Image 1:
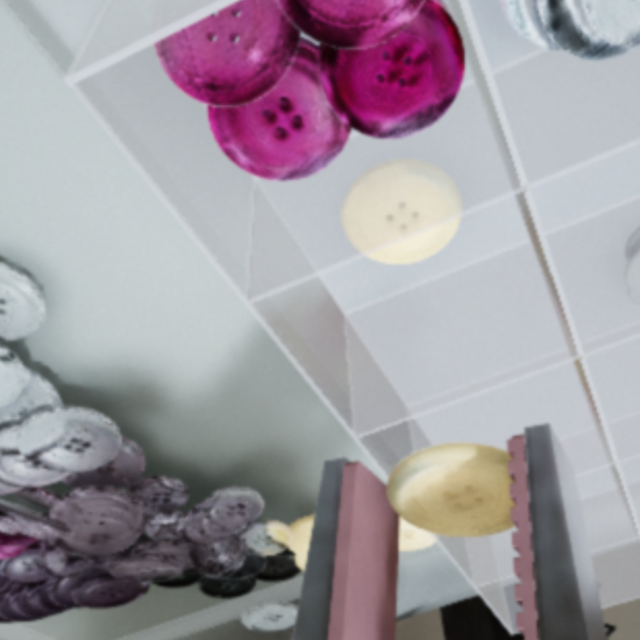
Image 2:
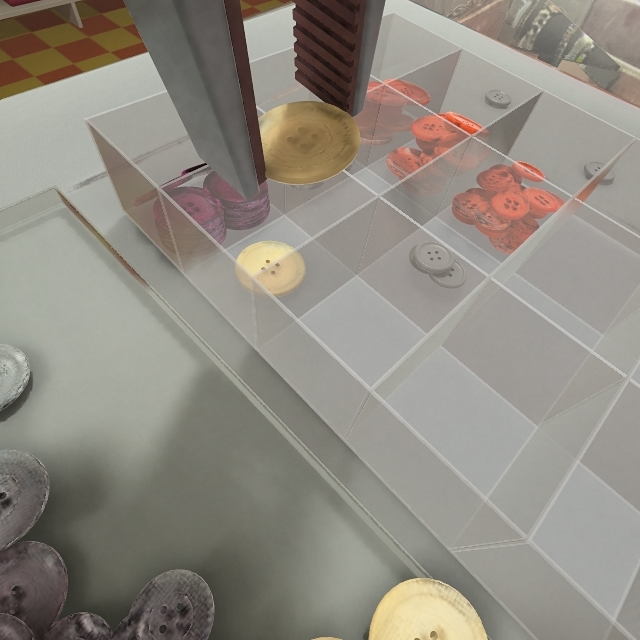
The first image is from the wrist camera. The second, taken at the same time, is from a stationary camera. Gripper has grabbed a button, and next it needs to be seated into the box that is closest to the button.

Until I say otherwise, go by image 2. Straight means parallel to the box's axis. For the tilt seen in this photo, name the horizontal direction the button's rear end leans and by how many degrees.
Left, 9.3°
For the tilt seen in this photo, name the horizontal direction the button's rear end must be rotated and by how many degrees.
Right, 9.3°
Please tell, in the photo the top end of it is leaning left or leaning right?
left
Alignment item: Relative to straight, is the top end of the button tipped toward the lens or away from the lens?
The top end is tipped 4.1° toward the lens.
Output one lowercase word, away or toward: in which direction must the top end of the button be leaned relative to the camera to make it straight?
away
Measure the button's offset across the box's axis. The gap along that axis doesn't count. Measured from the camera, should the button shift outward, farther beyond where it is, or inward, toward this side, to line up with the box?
Outward
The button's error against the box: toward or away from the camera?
Toward
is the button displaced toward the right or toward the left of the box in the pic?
toward the right
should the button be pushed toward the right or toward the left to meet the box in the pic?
toward the left
